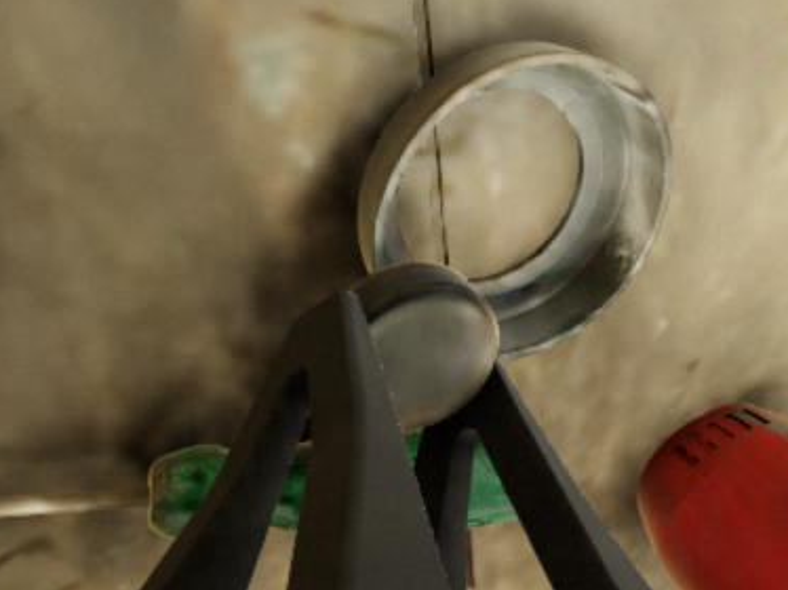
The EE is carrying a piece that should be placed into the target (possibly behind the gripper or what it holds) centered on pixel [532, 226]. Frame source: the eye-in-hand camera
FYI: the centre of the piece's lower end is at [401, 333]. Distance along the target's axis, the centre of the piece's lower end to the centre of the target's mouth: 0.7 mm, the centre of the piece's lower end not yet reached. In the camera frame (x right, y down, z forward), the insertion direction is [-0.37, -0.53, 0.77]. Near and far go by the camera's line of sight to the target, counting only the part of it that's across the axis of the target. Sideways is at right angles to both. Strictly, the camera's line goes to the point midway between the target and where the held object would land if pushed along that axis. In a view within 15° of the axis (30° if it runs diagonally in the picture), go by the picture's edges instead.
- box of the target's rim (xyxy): [383, 65, 665, 356]
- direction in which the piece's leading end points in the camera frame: [-0.36, -0.53, 0.77]
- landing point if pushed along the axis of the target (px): [400, 331]
